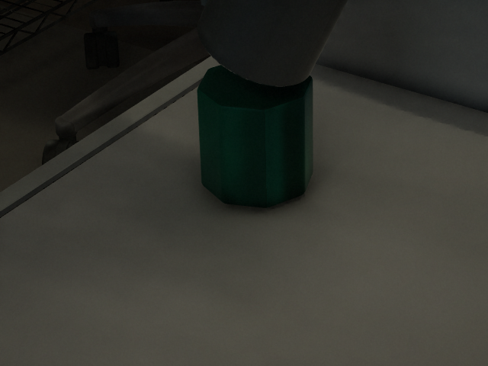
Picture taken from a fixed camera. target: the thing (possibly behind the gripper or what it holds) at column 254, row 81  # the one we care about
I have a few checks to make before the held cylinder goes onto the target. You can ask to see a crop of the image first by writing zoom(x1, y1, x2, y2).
zoom(160, 0, 340, 180)
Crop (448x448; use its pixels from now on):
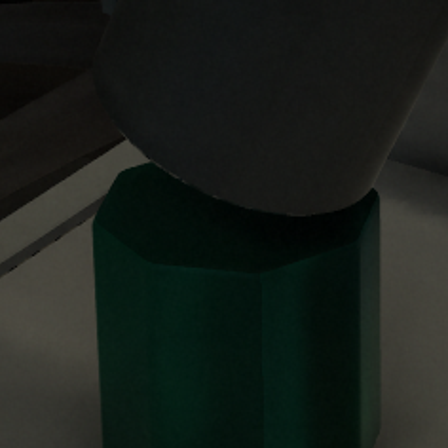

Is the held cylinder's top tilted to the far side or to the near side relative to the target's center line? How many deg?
near side, 8°

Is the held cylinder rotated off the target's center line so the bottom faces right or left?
left
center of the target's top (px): [235, 203]
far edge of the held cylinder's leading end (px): [239, 37]
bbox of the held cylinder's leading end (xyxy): [89, 24, 375, 219]
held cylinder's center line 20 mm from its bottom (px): [287, 6]
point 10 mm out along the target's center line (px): [233, 139]
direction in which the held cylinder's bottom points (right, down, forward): [-0.36, 0.72, 0.59]
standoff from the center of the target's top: 13.0 mm
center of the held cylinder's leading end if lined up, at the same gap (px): [233, 120]
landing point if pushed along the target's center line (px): [236, 202]
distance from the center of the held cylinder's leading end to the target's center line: 0.2 mm
